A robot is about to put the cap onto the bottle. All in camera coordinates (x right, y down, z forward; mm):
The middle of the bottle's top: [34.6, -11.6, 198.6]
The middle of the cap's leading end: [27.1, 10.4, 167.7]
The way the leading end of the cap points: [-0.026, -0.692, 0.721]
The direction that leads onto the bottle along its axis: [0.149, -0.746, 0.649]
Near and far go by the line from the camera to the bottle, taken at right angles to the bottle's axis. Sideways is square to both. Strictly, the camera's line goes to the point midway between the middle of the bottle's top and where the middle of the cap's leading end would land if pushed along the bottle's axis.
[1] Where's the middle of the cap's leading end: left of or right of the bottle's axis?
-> left
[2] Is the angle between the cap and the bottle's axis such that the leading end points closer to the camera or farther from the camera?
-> farther
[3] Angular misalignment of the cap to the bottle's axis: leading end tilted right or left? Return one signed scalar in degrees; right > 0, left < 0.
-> -10
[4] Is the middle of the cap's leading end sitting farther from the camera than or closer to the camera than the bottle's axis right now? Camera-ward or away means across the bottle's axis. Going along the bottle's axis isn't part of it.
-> closer
